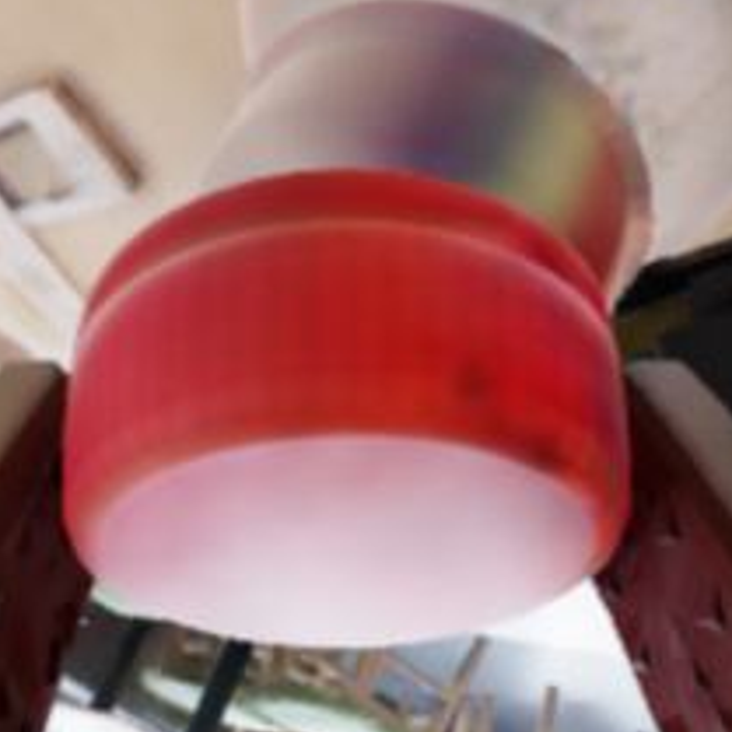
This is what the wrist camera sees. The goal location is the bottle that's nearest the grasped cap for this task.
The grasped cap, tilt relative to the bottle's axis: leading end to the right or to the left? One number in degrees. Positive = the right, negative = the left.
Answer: -21.3
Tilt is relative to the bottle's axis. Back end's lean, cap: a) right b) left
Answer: a
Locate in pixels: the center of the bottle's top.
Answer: (387, 287)
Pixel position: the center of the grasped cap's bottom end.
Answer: (344, 361)
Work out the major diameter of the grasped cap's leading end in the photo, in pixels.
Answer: 526 px
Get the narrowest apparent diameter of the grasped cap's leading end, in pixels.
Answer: 322 px
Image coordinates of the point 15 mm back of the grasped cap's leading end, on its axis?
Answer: (347, 536)
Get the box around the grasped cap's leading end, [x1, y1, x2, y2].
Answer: [81, 164, 607, 487]
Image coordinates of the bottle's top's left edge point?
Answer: (193, 195)
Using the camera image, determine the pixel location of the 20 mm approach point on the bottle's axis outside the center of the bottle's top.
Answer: (291, 487)
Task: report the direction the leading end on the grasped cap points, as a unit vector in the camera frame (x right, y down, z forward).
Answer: [-0.05, -0.87, 0.50]
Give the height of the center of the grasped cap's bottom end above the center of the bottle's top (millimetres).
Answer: 8.4 mm
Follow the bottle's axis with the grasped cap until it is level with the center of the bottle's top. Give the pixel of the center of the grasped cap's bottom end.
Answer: (382, 284)
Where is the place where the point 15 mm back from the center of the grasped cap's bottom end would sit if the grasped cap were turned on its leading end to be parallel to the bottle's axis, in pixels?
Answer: (266, 524)
